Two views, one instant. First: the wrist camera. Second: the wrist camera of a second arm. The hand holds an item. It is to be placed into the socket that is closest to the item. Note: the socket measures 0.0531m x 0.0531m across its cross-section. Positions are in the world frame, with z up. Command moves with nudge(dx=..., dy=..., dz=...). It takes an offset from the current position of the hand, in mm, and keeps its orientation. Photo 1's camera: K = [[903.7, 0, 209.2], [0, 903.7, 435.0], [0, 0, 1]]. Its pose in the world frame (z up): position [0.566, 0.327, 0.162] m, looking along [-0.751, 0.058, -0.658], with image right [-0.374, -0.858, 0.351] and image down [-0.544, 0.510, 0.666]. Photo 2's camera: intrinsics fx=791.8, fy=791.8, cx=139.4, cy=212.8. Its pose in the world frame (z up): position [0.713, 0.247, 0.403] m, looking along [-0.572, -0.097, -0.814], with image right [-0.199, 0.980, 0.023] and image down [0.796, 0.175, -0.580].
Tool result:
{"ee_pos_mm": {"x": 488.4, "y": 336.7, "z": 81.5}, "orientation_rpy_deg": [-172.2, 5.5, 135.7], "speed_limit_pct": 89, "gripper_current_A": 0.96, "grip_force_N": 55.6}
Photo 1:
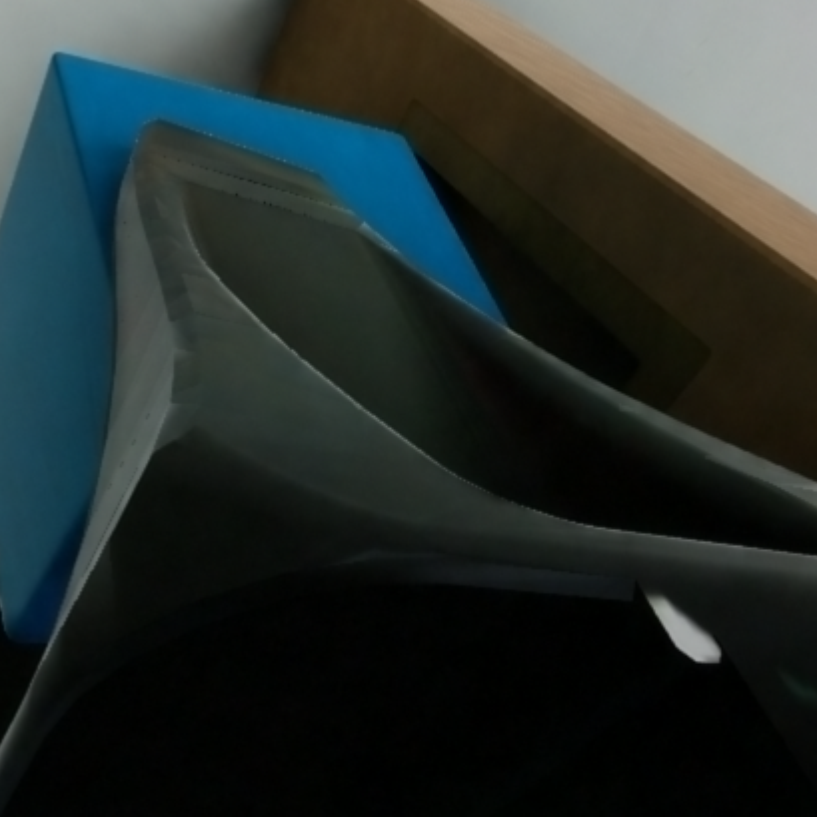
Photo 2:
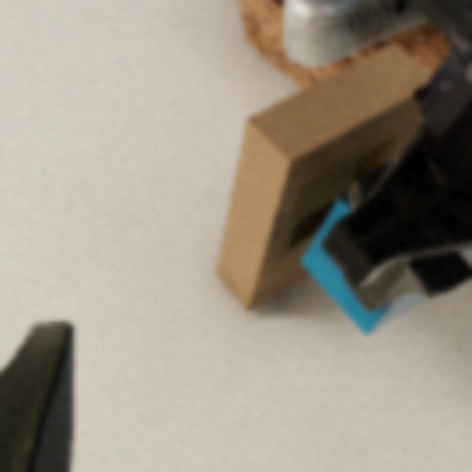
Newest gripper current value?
0.96 A
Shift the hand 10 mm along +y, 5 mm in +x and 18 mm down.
nudge(dx=5.0, dy=10.0, dz=-18.0)
